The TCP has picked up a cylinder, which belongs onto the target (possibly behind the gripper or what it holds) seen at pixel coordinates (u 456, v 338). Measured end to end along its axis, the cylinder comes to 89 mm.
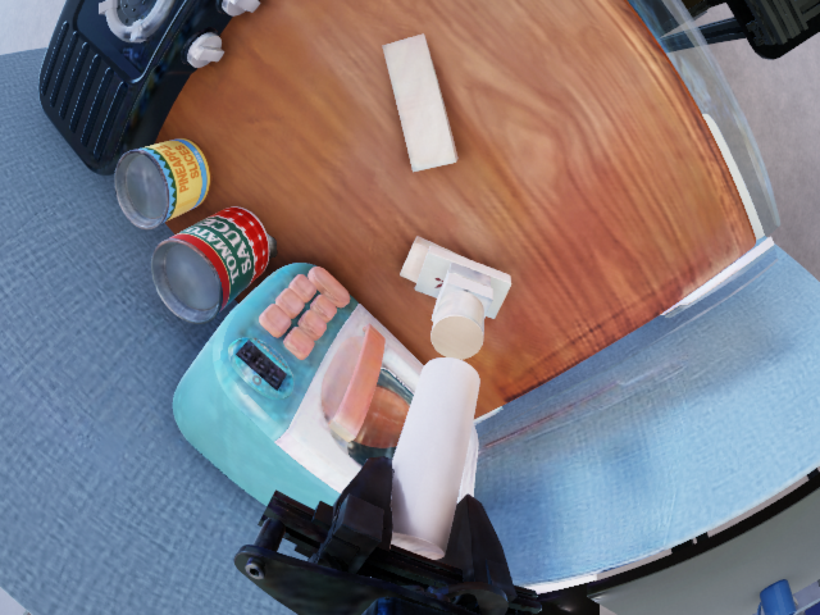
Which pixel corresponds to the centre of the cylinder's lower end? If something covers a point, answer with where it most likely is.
(450, 378)

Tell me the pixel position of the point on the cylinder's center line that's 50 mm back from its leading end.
(428, 463)

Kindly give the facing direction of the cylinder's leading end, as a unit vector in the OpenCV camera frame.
[0.25, -0.60, 0.76]

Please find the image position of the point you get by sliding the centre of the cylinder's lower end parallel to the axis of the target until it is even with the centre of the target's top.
(455, 345)

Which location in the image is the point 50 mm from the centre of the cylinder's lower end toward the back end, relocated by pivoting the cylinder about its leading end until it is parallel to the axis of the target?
(438, 454)

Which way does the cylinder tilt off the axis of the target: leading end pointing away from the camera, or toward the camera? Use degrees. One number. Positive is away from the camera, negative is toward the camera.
-8.8

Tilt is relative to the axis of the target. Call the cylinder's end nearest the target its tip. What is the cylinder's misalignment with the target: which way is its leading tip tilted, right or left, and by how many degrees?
Right, 3.7 degrees

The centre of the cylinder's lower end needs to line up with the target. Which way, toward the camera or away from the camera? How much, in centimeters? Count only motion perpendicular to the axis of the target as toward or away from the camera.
toward, 0.45 cm

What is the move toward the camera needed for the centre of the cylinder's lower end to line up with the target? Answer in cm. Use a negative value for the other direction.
0.45

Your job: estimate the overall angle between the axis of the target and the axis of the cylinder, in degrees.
9.5°
